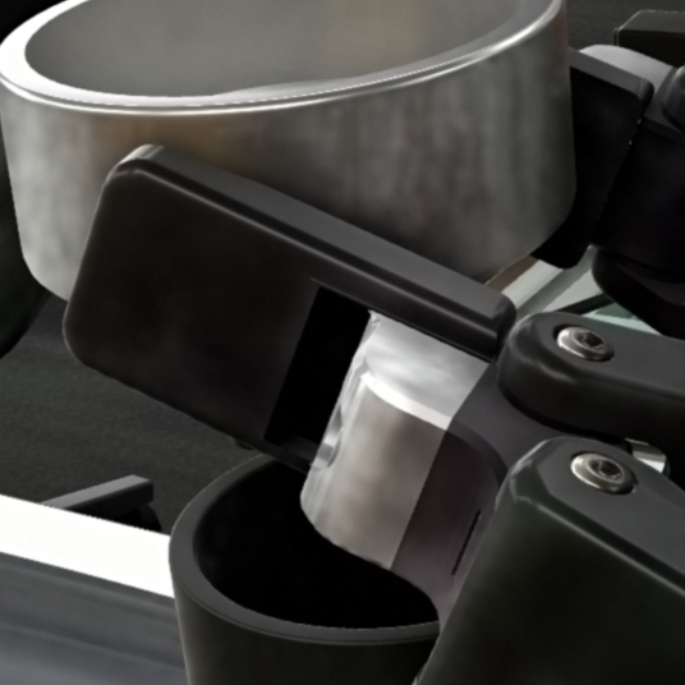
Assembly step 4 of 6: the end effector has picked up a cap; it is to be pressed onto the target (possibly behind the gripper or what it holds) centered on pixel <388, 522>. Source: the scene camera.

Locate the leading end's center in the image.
[296, 224]
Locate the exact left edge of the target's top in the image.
[165, 548]
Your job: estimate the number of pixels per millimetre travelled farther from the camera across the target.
4.5
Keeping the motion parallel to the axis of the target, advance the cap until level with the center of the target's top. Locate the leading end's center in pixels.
[333, 524]
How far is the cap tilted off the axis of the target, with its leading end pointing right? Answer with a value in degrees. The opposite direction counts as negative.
-1
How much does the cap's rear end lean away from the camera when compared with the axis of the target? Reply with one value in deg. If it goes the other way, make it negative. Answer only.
2
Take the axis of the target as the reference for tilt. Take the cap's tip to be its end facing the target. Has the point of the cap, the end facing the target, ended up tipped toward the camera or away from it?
Toward the camera
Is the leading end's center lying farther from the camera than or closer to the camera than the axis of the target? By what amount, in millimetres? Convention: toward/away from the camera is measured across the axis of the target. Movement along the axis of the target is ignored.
Farther, 1 mm
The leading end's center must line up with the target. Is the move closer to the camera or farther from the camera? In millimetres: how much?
Closer, 1 mm
